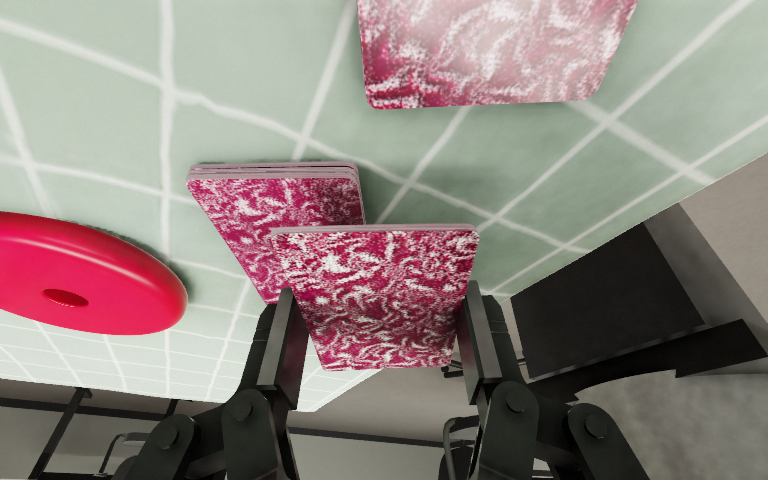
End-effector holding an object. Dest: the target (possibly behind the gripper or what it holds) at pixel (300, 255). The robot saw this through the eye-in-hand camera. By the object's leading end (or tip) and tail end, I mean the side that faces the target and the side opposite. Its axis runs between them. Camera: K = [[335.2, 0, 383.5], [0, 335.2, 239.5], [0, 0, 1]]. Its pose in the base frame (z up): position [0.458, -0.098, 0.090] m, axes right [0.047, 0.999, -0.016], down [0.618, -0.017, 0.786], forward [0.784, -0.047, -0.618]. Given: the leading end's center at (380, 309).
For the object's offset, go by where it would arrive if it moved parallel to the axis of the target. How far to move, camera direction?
9 mm away from the camera.
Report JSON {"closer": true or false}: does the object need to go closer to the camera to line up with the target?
{"closer": false}
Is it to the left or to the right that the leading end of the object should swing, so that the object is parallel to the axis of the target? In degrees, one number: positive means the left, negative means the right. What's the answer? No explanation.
0
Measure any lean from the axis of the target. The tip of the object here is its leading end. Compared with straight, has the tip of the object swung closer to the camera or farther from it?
farther
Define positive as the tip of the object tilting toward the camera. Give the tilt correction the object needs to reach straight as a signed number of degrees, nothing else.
6
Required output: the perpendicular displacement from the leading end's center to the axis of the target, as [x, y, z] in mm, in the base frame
[1.3, -34.6, 0.0]
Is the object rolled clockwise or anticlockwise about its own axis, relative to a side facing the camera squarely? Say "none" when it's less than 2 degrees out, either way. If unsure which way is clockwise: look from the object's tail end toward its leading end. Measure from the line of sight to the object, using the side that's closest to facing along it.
anticlockwise
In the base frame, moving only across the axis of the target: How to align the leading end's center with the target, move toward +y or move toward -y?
-y
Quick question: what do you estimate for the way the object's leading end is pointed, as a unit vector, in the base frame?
[0.11, -0.02, -0.99]
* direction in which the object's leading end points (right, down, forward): [0.00, -0.72, 0.70]
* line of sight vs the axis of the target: 56 degrees
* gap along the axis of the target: 26 mm
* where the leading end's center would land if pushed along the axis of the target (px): (381, 252)
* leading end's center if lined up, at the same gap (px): (288, 311)
